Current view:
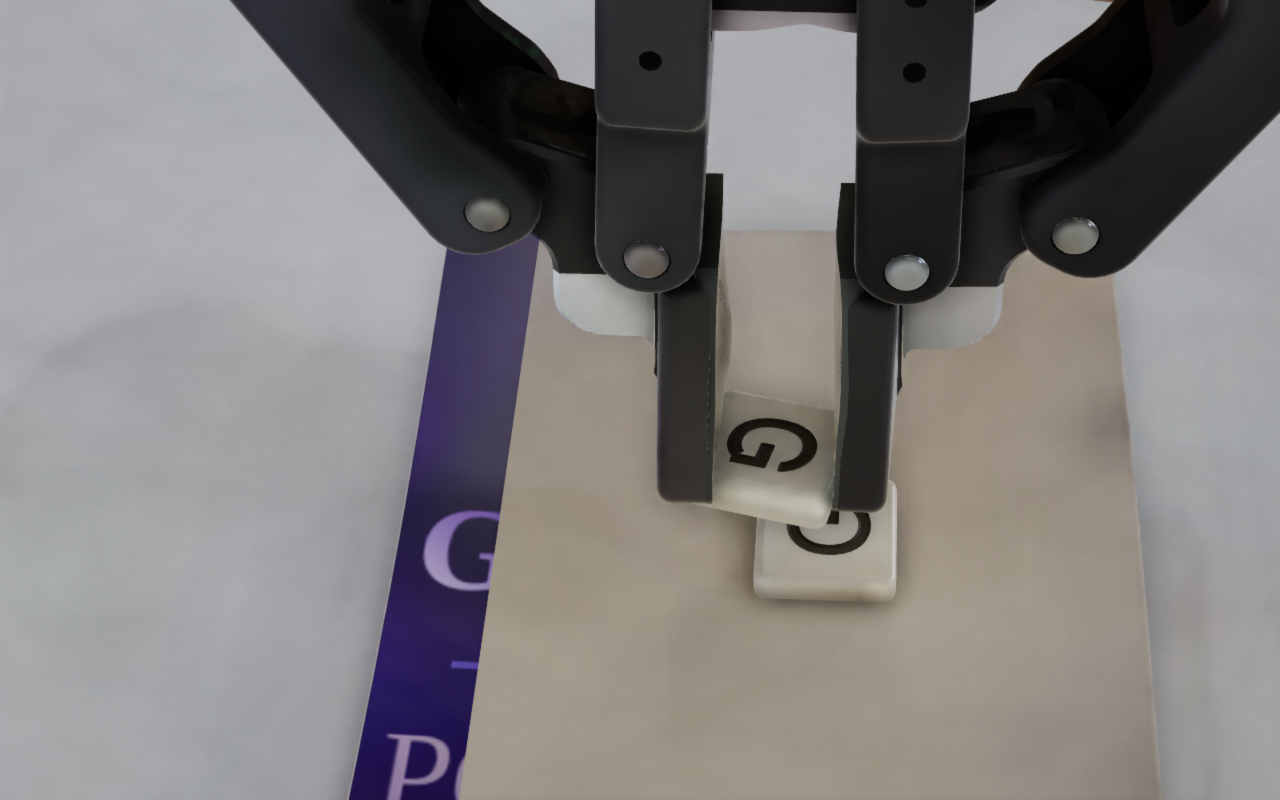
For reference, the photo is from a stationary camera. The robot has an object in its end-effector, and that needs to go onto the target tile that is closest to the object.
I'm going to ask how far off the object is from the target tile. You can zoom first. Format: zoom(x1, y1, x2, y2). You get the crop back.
zoom(510, 230, 980, 700)
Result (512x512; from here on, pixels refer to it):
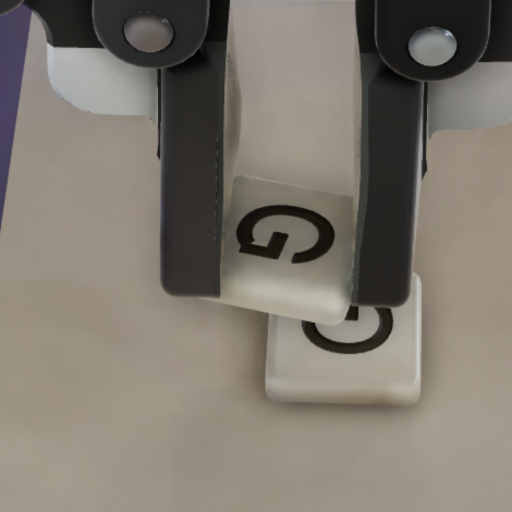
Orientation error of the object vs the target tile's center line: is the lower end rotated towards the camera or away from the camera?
towards
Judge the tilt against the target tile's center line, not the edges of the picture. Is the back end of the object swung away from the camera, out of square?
Yes
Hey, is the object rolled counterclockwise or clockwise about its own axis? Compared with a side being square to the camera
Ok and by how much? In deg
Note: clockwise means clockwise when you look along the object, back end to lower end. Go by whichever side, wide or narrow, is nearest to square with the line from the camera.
clockwise, 15°
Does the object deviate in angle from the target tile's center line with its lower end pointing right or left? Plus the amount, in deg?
left, 1°
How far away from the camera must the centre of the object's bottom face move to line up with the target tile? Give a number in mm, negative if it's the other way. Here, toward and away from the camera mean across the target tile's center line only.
+2
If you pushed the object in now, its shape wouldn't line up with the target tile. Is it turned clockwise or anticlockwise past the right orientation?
It's turned clockwise past it.
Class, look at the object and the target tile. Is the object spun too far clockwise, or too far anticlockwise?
clockwise
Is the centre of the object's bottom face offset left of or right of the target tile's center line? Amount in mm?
left, 7 mm
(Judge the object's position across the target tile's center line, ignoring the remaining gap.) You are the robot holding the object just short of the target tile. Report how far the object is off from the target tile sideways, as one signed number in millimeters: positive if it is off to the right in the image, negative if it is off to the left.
-7 mm
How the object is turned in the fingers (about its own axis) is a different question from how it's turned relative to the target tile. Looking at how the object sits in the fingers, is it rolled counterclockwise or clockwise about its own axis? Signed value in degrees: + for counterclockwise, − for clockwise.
-14
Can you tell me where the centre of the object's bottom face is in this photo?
[284, 263]
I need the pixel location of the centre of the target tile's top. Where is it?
[344, 323]
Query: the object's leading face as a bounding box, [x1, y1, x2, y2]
[184, 200, 381, 329]
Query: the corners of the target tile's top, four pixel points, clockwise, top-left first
[271, 262], [422, 267], [421, 388], [264, 382]
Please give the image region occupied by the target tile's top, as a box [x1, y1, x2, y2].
[264, 262, 422, 388]
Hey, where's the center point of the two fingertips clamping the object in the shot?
[284, 248]
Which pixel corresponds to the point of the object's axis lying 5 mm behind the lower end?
[285, 231]
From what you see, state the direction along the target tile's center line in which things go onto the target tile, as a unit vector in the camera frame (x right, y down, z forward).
[0.05, 0.67, 0.74]
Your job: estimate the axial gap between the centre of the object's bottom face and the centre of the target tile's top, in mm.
15 mm
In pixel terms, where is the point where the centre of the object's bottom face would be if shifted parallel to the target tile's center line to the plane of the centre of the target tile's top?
[285, 338]
